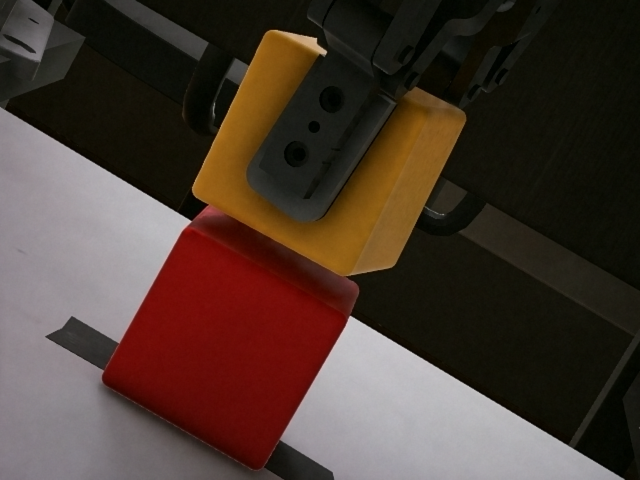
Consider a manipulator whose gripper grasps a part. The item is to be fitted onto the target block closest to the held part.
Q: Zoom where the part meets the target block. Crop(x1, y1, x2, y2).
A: crop(120, 70, 460, 410)
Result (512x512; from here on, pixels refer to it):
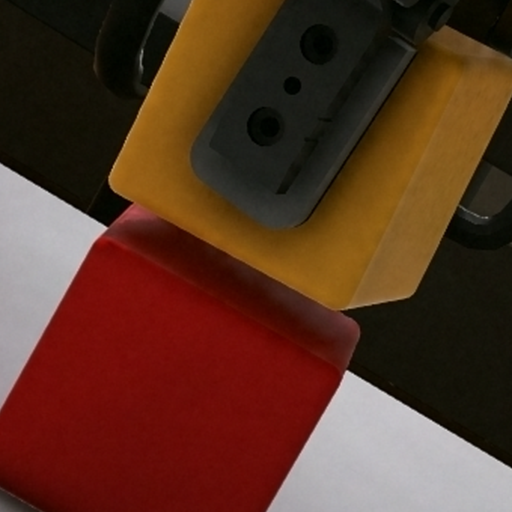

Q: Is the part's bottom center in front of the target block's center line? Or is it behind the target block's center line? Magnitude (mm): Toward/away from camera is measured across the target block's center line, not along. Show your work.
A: Bottom at (260, 246), target block at (237, 280)
Gap along the axis ≈ 6.5 mm
Pushed straight on, it lands at (242, 278)
Its miss has a component of 4.5 px away from the viewer
Scale that way ≈ 1.15 px/mm
Offset = 4.5 / 1.15 = 3.9 mm
Answer: 3.9 mm behind

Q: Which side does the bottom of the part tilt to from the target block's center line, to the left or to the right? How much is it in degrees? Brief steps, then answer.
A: Bottom at (260, 246)
10 mm back along its center line: (285, 195)
If it were straight, that would be at (288, 197)
The difference has a component of 3.8 px to the left
At about 5.76 px/mm, that's 3.8 / 5.76 = 0.7 mm
Its top leans asin(0.7 / 10) = 4° that way, so its bottom points to the right
Answer: 4° right

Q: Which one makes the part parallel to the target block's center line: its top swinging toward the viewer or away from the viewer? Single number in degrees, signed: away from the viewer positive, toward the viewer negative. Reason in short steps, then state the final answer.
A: Bottom at (260, 246)
10 mm back along its center line: (285, 195)
If it were straight, that would be at (288, 197)
The difference has a component of 0.2 px away from the viewer
At about 0.98 px/mm, that's 0.2 / 0.98 = 0.2 mm
Its top leans asin(0.2 / 10) = 1° that way, so its bottom points toward the viewer
Answer: -1

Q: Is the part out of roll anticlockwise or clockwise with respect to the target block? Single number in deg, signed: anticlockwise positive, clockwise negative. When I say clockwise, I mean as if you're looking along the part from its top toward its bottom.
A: -13

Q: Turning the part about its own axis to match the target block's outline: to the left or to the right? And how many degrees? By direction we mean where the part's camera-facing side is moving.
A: 13° right

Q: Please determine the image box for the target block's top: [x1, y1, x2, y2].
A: [99, 194, 364, 374]

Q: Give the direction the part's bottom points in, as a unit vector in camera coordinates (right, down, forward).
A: [-0.43, 0.89, 0.16]

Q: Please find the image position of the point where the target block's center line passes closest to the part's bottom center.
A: (255, 248)
